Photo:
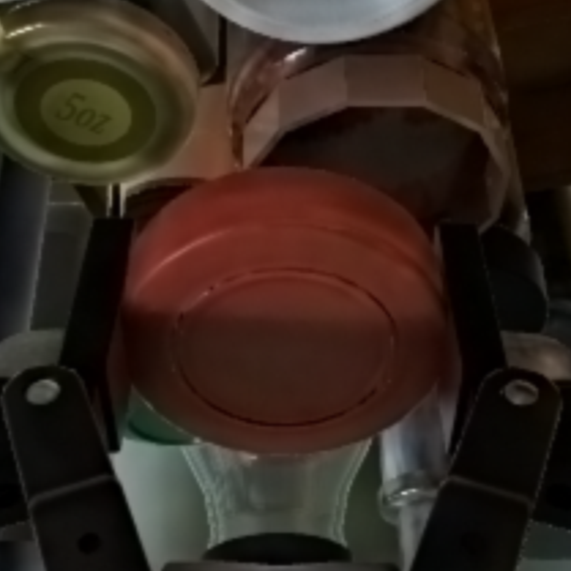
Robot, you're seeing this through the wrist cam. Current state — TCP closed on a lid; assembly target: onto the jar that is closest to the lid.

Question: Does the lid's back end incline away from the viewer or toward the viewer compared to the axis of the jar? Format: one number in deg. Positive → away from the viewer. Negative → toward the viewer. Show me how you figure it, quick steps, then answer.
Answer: Leading end at (283, 294)
10 mm back along its center line: (284, 334)
If it were straight, that would be at (284, 341)
The difference has a component of 6.7 px toward the viewer
At about 3.25 px/mm, that's 6.7 / 3.25 = 2.1 mm
Its back end leans asin(2.1 / 10) = 12° that way, so its leading end points away from the viewer
So: -12

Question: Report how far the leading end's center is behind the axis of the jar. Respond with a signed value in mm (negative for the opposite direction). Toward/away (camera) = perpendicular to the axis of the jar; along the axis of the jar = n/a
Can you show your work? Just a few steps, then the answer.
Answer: Leading end at (283, 294), jar at (374, 196)
Gap along the axis ≈ 17.7 mm
Pushed straight on, it lands at (281, 216)
Its miss has a component of 14.6 px away from the viewer
Scale that way ≈ 3.54 px/mm
Offset = 14.6 / 3.54 = 4.1 mm
So: 4.1

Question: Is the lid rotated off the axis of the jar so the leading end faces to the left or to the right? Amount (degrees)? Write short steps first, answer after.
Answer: Leading end at (283, 294)
10 mm back along its center line: (284, 334)
If it were straight, that would be at (284, 341)
The difference has a component of 0.3 px to the right
At about 5.89 px/mm, that's 0.3 / 5.89 = 0.1 mm
Its back end leans asin(0.1 / 10) = 1° that way, so its leading end points to the left
So: Left, 1°

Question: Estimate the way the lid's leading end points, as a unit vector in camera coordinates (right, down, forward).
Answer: [-0.03, -0.69, 0.73]

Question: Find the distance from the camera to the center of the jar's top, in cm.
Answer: 18.9 cm

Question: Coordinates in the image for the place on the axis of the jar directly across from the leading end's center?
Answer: (381, 274)

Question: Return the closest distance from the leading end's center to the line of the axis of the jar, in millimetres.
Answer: 17.7 mm
